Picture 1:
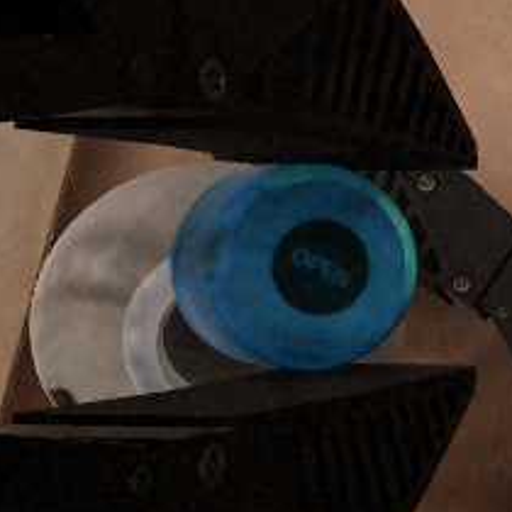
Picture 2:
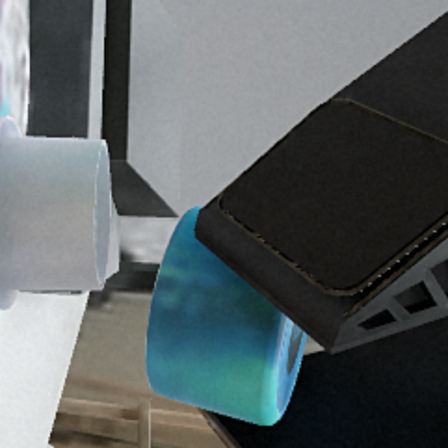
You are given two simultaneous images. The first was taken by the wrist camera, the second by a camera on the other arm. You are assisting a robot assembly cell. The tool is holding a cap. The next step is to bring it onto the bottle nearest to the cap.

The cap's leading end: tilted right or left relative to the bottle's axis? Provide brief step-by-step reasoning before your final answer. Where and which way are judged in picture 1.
Leading end at (277, 265)
10 mm back along its center line: (302, 266)
If it were straight, that would be at (282, 266)
The difference has a component of 20.5 px right
At about 7.36 px/mm, that's 20.5 / 7.36 = 2.8 mm
Its tail end leans asin(2.8 / 10) = 16° that way, so its leading end points left
Final answer: left
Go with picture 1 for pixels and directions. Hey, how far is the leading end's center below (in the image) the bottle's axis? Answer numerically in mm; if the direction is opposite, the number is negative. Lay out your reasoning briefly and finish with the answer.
Leading end at (277, 265), bottle at (238, 343)
Gap along the axis ≈ 11.6 mm
Pushed straight on, it lands at (272, 264)
Its miss has a component of 79.1 px up in the image
Scale that way ≈ 6.22 px/mm
Offset = 79.1 / 6.22 = 12.7 mm
Final answer: -12.7
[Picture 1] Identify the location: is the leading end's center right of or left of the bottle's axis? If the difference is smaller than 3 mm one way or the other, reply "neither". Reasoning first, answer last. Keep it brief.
Leading end at (277, 265), bottle at (238, 343)
Gap along the axis ≈ 11.6 mm
Pushed straight on, it lands at (272, 264)
Its miss has a component of 35.3 px right
Scale that way ≈ 6.86 px/mm
Offset = 35.3 / 6.86 = 5.1 mm
Final answer: right
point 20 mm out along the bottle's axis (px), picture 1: (244, 352)
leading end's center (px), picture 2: (178, 300)
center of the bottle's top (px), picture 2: (103, 214)
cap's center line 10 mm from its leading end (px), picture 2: (246, 316)
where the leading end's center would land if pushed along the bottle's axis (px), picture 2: (103, 295)
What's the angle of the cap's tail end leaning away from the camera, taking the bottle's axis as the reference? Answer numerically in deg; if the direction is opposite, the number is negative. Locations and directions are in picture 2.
-13
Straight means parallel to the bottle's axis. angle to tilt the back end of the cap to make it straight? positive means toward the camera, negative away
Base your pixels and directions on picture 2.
-13°
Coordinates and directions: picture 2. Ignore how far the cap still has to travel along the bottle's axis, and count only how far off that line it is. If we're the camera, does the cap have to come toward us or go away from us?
toward us
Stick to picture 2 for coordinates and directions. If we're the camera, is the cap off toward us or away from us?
away from us
